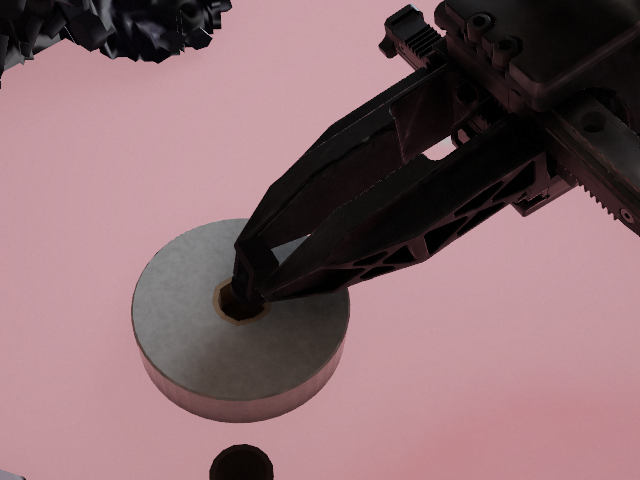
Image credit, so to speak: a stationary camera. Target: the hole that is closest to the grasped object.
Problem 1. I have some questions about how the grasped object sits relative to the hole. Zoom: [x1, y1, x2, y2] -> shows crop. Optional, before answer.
[160, 240, 290, 370]
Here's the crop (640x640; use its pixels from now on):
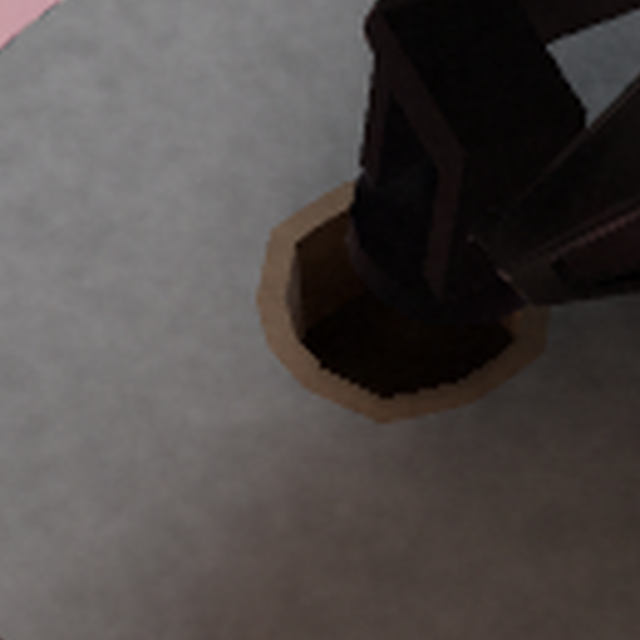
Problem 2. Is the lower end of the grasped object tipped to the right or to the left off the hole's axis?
left
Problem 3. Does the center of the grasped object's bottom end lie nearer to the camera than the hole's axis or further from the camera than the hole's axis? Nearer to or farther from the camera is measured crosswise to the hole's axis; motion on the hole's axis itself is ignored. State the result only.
nearer
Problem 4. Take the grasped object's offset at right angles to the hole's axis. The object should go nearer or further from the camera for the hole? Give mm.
Further, 3 mm.
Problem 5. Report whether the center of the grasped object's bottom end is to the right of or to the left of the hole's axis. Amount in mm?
right, 3 mm
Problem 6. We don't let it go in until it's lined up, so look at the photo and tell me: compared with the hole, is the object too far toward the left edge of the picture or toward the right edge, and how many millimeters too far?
Toward the right edge, 3 mm
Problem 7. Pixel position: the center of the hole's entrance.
(405, 290)
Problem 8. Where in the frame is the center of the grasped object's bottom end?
(451, 246)
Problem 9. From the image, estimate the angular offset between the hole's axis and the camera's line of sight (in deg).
34°
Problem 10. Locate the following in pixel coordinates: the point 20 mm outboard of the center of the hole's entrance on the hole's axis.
(397, 80)
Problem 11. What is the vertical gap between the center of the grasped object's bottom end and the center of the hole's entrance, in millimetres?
9 mm
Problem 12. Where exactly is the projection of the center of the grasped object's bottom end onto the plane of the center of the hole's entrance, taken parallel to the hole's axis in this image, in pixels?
(453, 336)
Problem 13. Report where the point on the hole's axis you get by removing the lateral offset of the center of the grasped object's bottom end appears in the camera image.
(402, 200)
